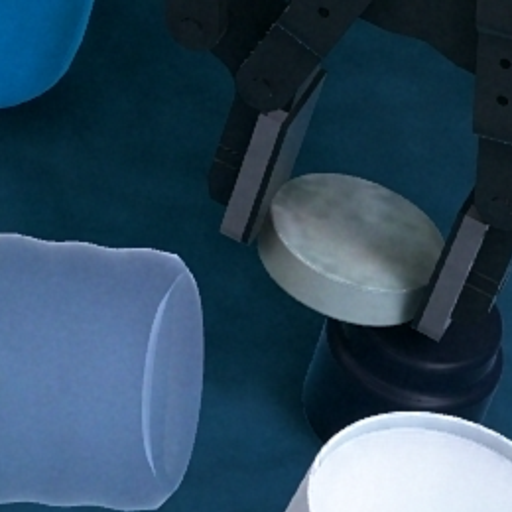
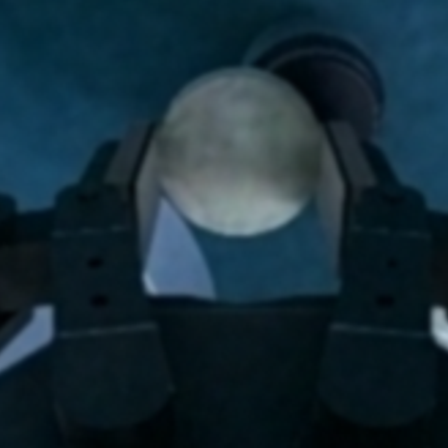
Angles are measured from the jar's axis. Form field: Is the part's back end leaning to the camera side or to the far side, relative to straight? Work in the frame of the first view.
The back end leans 8° to the far side.

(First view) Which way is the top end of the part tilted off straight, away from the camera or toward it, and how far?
Away from the camera, 8 degrees

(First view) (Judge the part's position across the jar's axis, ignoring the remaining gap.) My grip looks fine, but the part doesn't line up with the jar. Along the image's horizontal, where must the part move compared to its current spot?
To the right of it.

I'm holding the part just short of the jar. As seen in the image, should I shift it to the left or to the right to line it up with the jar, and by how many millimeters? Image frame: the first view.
To the right, 20.1 mm

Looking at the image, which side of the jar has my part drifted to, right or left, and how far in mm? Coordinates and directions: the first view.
Left, 20.1 mm

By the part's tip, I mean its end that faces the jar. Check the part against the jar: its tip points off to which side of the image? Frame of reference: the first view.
Left

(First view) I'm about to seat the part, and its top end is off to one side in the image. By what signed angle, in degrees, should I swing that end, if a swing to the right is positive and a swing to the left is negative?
-2°

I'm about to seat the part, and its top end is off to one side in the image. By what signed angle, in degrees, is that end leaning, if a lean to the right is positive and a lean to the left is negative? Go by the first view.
2°
